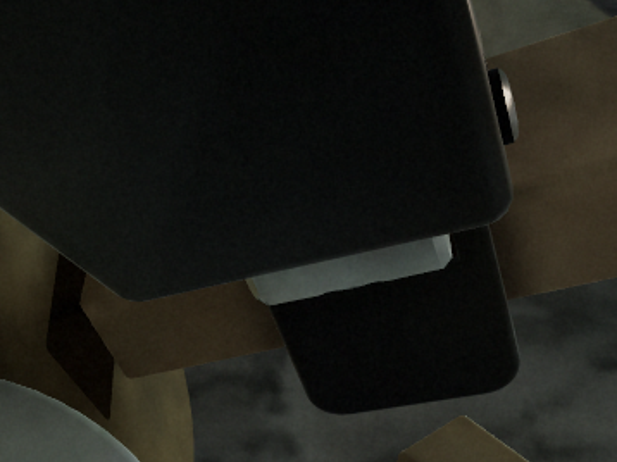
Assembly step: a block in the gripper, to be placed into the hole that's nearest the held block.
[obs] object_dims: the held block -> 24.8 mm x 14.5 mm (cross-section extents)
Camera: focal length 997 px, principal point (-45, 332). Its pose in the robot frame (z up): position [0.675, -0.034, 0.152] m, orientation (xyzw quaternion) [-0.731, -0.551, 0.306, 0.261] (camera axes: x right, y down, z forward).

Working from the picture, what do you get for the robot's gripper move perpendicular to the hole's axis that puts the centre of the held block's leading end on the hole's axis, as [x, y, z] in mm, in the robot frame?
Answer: [3.3, -0.4, -1.5]
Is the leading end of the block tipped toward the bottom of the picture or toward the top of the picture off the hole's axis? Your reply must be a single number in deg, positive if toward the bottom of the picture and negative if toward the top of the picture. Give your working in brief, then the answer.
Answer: Leading end at (114, 278)
50 mm back along its center line: (546, 162)
If it were straight, that would be at (528, 107)
The difference has a component of 57.0 px toward the bottom of the picture
At about 9.48 px/mm, that's 57.0 / 9.48 = 6.0 mm
Its tail end leans asin(6.0 / 50) = 7° that way, so its leading end points toward the top of the picture
Answer: -7
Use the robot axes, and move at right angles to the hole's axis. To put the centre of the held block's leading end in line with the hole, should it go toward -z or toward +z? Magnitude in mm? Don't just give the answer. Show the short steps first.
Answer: Move toward the bottom of the picture ≈ 3.3 mm, along [0.69, 0.12, -0.71]
Move further from the camera ≈ -1.6 mm, along [-0.65, 0.55, -0.53]
z: 3.3 × -0.71 + -1.6 × -0.53 = -1.5 mm
Answer: 1.5 mm -z
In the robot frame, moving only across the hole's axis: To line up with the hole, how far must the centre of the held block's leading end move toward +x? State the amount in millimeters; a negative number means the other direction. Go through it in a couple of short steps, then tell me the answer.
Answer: Move toward the bottom of the picture ≈ 3.3 mm, along [0.69, 0.12, -0.71]
Move further from the camera ≈ -1.6 mm, along [-0.65, 0.55, -0.53]
x: 3.3 × 0.69 + -1.6 × -0.65 = 3.3 mm
Answer: 3.3
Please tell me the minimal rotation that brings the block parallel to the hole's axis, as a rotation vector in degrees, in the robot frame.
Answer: [4, -4, 4]
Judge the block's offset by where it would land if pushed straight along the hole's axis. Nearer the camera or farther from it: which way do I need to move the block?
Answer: Nearer the camera.
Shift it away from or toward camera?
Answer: Toward
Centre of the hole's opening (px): (85, 316)
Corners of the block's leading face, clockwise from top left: (103, 179), (147, 256), (126, 383), (75, 304)
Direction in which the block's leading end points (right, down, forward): [-0.83, 0.22, 0.52]
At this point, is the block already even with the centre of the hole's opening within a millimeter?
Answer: No
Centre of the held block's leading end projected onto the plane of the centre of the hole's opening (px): (80, 292)
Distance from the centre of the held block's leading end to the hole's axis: 3.6 mm
